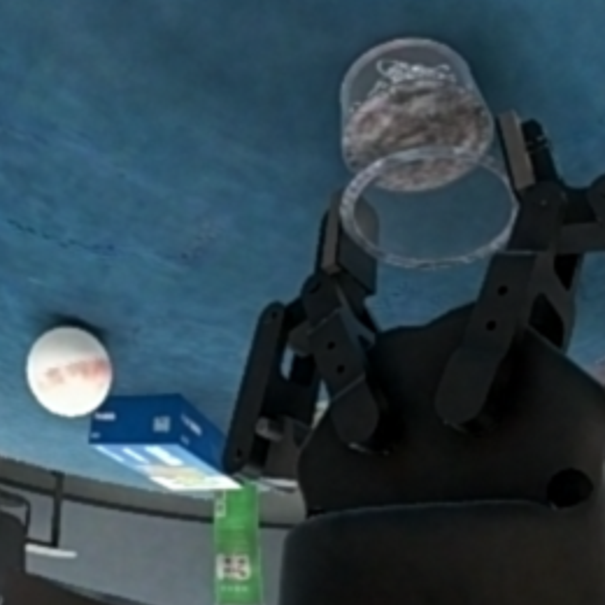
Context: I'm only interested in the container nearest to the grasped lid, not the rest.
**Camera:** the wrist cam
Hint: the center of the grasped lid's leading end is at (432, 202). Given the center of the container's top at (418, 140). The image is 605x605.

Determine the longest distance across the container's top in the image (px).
154
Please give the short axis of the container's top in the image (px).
111
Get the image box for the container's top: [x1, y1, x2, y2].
[341, 78, 492, 192]
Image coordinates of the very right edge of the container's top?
(493, 123)
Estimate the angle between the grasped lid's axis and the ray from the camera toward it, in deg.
48.9
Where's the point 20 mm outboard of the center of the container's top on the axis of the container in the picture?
(426, 178)
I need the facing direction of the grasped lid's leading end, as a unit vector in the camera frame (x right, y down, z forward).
[0.00, -0.76, 0.65]
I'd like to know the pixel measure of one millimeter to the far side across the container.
1.9
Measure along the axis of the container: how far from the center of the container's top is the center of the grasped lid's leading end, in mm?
33.7 mm
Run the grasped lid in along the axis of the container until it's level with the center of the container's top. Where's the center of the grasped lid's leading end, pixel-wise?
(417, 134)
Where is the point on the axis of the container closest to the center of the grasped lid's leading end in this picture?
(433, 207)
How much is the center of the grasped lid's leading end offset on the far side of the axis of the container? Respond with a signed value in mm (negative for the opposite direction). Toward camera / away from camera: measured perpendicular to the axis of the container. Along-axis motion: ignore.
-3.0
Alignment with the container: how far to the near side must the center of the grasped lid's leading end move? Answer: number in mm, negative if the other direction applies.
-3.0
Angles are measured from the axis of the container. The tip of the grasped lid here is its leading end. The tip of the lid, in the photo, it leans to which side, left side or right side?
right
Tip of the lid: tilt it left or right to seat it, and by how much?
Left by 6.1°
